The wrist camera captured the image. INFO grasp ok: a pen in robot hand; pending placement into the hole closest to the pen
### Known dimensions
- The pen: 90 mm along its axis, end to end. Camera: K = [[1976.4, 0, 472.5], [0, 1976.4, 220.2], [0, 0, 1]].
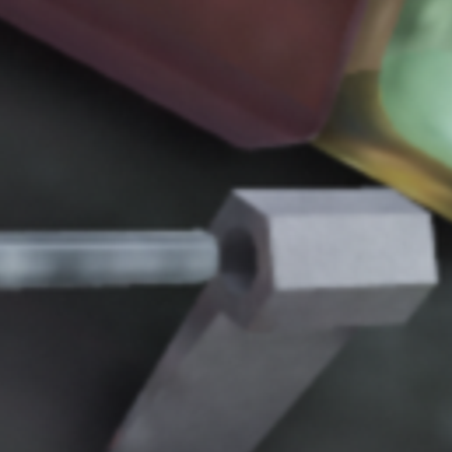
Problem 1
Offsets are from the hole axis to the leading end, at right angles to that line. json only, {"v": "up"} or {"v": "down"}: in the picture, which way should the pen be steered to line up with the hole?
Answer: {"v": "down"}
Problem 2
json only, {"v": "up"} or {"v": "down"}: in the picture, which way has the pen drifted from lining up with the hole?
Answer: {"v": "up"}
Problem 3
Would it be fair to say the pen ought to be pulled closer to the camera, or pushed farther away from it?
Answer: pulled
